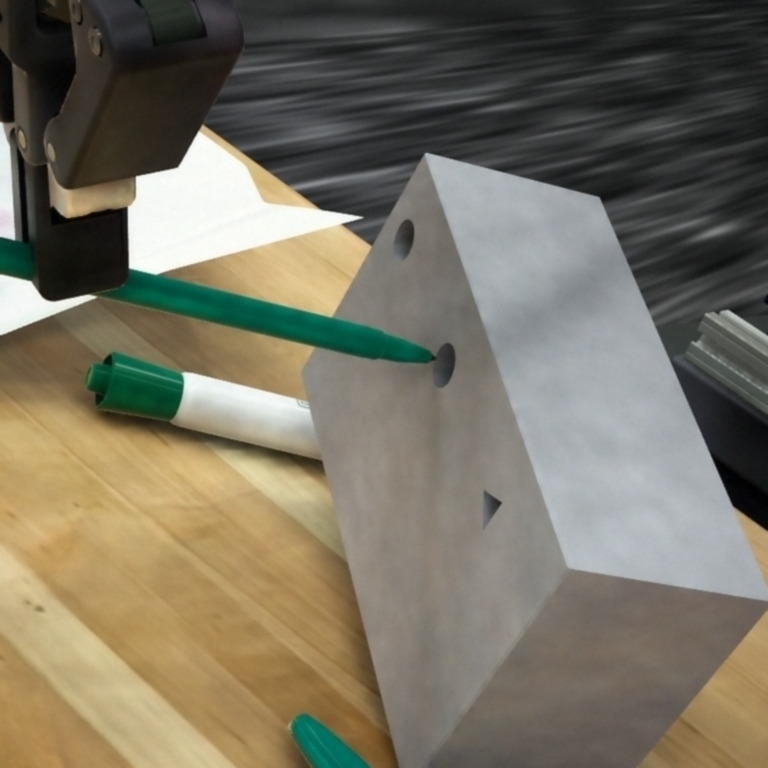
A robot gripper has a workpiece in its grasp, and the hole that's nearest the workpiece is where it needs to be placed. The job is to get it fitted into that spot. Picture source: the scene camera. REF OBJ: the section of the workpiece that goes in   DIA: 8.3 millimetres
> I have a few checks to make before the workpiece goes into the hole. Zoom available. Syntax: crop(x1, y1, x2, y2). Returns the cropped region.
crop(320, 280, 490, 450)
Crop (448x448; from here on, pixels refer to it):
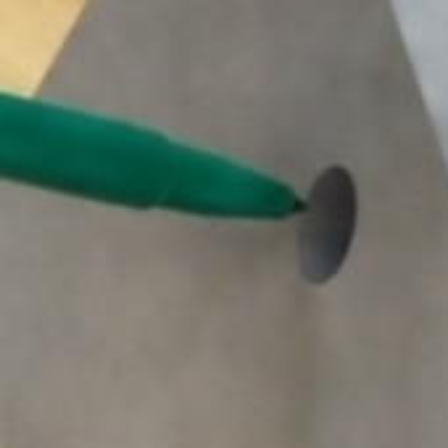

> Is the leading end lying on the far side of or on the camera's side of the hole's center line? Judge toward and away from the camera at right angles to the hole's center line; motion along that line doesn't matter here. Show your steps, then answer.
Leading end at (307,208), hole at (326,225)
Gap along the axis ≈ 0.2 mm
Pushed straight in, it lands at (308,208)
Its miss has a component of 21.4 px away from the camera
Scale that way ≈ 4.5 px/mm
Offset = 21.4 / 4.5 = 4.8 mm
Answer: far side

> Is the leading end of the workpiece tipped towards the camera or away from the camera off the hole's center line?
away

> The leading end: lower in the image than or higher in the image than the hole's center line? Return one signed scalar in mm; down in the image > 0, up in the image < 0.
-1.3
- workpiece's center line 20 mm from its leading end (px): (159,173)
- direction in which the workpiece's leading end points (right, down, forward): [0.75, 0.17, 0.64]
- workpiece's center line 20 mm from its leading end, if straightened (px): (131,171)
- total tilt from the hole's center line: 14 deg
